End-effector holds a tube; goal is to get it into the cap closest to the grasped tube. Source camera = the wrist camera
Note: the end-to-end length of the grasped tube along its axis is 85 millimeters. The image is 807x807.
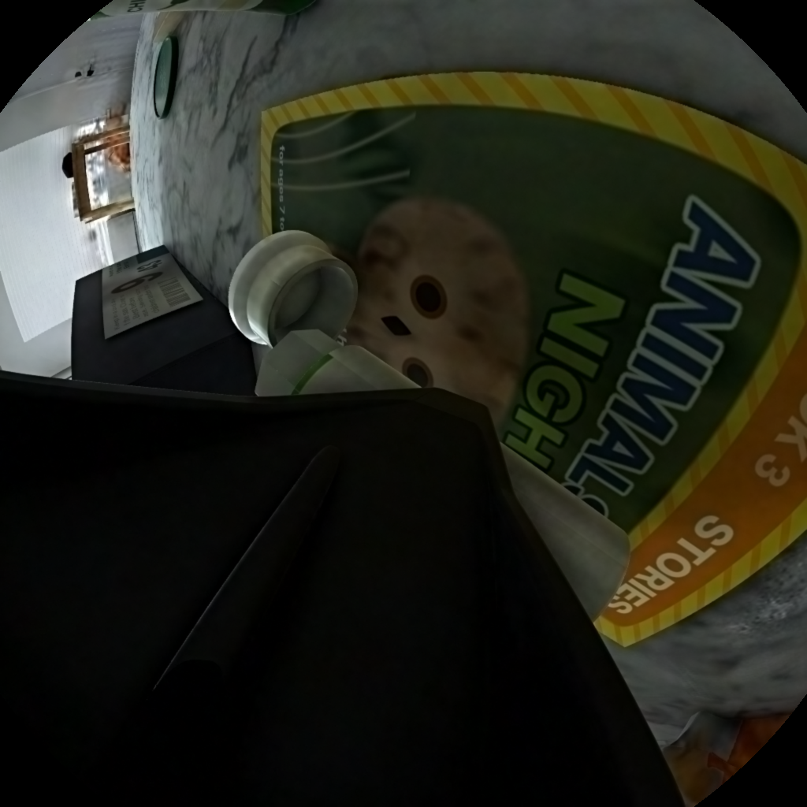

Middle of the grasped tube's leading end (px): [292, 368]
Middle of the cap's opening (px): [316, 311]
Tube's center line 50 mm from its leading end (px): [453, 495]
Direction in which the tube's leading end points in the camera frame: [-0.77, -0.55, 0.33]
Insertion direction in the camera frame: [-0.73, -0.58, 0.36]
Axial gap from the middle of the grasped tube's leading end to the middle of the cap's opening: 3.6 mm
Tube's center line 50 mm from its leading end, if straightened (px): [446, 504]
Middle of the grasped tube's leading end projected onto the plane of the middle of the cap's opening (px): [285, 361]
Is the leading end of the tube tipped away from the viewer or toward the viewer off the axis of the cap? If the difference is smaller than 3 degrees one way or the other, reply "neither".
neither
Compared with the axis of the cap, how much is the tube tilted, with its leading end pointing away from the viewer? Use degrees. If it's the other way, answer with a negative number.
-1.8
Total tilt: 3.1 degrees
